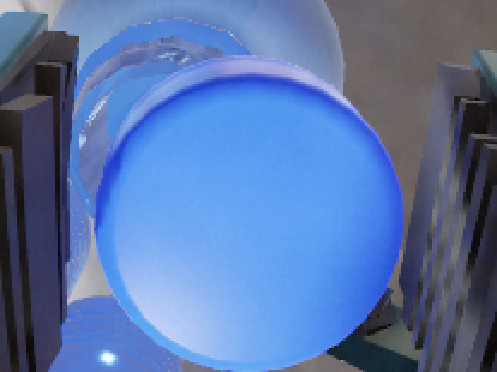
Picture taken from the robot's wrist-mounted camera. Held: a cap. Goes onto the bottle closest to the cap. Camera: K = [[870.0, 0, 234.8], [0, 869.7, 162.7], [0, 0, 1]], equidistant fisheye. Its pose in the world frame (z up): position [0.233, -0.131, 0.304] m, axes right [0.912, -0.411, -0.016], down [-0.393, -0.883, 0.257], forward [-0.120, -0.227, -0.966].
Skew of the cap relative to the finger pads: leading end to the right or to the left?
Left
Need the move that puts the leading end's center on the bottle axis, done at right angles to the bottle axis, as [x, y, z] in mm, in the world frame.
[-9.2, 3.7, 0.0]
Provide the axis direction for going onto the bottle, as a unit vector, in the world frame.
[0.00, 0.00, -1.00]
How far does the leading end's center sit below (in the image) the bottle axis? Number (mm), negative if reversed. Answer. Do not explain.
-0.4
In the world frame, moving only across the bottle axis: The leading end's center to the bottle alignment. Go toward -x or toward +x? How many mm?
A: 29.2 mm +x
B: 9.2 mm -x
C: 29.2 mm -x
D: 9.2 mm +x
B
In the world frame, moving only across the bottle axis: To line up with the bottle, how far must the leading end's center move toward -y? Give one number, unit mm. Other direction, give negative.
-3.7
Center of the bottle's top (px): (163, 158)
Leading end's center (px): (243, 196)
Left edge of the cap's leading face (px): (101, 197)
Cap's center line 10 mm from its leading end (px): (249, 223)
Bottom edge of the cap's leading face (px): (243, 326)
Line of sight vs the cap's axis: 15°
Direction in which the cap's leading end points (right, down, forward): [-0.05, -0.21, 0.98]
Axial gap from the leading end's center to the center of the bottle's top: 17.0 mm
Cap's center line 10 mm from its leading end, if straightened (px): (242, 228)
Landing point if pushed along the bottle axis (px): (244, 155)
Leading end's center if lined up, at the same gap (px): (147, 199)
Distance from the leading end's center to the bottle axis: 10.0 mm
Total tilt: 5°
